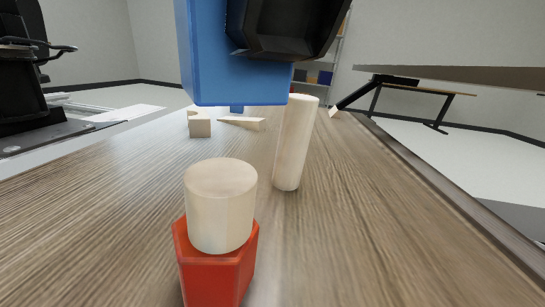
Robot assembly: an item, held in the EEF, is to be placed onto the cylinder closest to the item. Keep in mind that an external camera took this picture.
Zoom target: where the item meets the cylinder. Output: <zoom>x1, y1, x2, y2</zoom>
<zoom>90, 0, 340, 250</zoom>
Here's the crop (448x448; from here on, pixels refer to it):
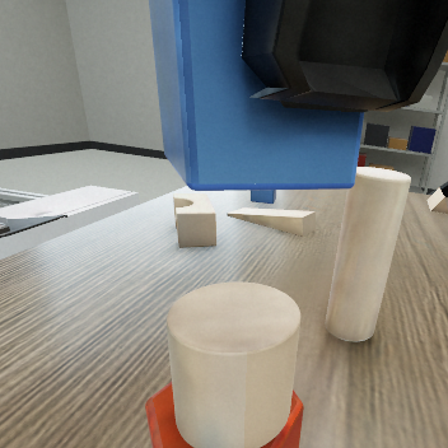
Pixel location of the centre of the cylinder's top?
[236, 310]
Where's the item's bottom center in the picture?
[253, 172]
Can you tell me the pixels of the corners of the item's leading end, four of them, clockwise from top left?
[163, 157], [289, 161], [356, 190], [188, 192]
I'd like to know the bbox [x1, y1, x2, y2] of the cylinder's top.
[166, 280, 301, 352]
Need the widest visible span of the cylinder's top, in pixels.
135 px
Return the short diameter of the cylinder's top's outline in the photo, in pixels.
72 px
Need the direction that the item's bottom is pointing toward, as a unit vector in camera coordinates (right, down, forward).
[-0.10, 0.89, 0.44]
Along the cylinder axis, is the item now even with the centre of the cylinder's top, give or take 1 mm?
no
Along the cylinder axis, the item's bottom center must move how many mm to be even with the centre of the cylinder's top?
30.3 mm
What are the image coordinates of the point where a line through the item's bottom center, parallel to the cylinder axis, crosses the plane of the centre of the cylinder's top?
[250, 307]
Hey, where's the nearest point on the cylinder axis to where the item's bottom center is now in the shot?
[237, 172]
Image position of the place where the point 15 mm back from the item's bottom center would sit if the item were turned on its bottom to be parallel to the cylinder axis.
[255, 82]
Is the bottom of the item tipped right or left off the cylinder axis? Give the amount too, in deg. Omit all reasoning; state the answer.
right, 1°
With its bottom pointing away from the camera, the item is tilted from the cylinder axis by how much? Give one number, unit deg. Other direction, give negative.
0
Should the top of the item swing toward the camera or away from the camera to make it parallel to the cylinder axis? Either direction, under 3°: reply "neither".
neither
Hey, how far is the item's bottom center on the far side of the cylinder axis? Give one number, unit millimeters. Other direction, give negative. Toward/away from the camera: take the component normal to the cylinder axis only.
1.2
